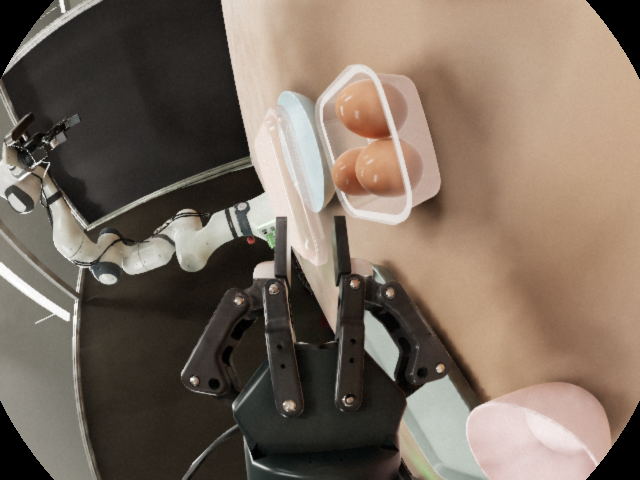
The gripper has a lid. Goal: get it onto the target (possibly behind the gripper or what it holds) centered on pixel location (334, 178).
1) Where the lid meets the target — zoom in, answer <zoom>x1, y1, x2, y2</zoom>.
<zoom>180, 80, 410, 310</zoom>
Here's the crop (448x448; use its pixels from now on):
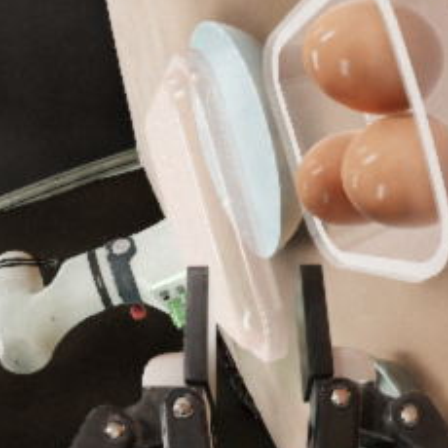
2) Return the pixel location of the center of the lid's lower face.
(214, 206)
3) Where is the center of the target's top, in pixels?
(300, 192)
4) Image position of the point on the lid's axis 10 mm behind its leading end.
(188, 214)
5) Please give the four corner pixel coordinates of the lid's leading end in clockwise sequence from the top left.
(203, 26), (301, 376), (222, 308), (160, 102)
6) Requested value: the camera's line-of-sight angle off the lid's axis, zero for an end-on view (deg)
78°
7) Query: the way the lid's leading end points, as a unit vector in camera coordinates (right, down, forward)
[0.91, -0.34, 0.25]
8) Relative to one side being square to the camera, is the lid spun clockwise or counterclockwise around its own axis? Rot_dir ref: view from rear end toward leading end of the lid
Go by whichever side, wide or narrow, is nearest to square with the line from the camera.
Clockwise
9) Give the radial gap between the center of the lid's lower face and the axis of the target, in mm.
4 mm
